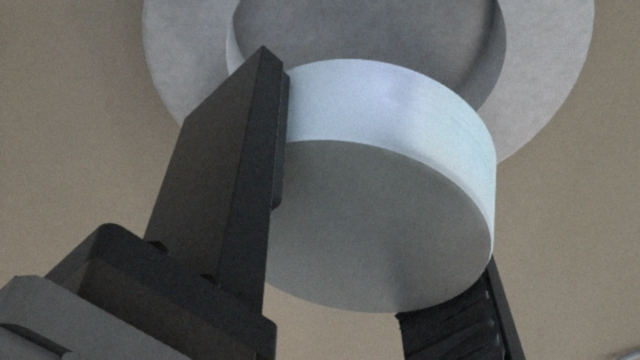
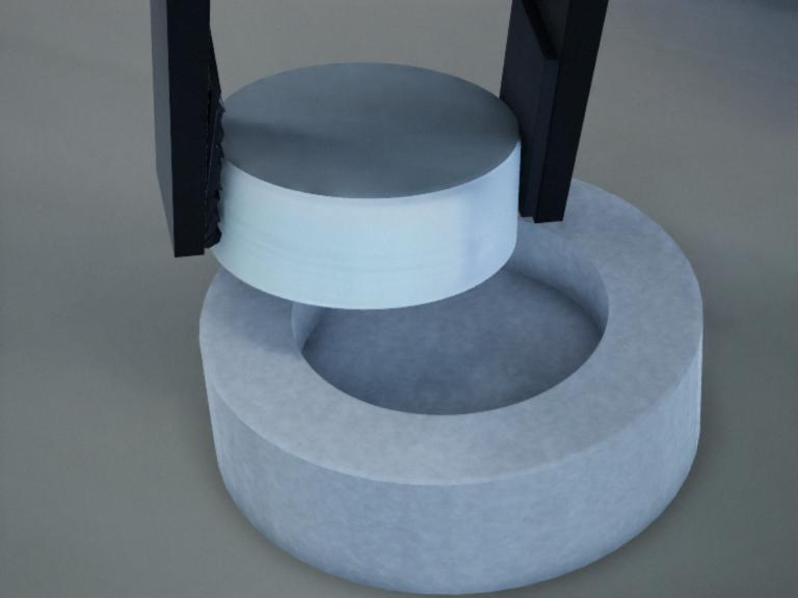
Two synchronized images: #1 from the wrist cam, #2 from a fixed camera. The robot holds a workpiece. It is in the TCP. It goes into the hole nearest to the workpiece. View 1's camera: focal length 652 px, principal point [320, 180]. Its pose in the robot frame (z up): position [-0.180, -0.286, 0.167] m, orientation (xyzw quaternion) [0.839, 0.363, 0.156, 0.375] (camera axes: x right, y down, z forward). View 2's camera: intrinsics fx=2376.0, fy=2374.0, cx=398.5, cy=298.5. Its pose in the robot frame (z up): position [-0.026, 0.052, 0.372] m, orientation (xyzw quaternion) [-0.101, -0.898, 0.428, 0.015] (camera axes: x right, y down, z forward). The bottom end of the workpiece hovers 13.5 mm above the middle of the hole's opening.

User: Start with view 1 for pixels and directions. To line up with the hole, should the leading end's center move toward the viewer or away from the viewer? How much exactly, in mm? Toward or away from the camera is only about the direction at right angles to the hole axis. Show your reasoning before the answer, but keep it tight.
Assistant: View 1: leading end at [362, 161], hole at [364, 63]
View 2: leading end at [361, 232], hole at [449, 308]
Let g be the gap along the axis, d the offset away from view 1's camera, and s the offset to the right in view 1
s ≈ -1.9 mm
In view 1 it looks 25.8 mm out along the axis: 0.61 g + 0.79 d + 0.01 s = 25.8
In view 2 it looks -18.6 mm across the axis (right is positive): -0.88 d - 0.48 s = -18.6
Solving: g = 13.6 mm, d = 22.2 mm
Final answer: 22.2 mm toward
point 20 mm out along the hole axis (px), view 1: [367, 116]
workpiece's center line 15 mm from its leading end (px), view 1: [354, 204]
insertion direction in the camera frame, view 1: [0.01, -0.74, 0.67]
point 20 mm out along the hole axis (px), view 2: [445, 237]
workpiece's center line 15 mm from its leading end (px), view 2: [362, 172]
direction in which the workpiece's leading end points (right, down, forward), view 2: [-0.02, 0.86, 0.50]
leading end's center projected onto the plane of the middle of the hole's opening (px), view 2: [366, 279]
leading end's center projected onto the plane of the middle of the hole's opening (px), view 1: [360, 126]
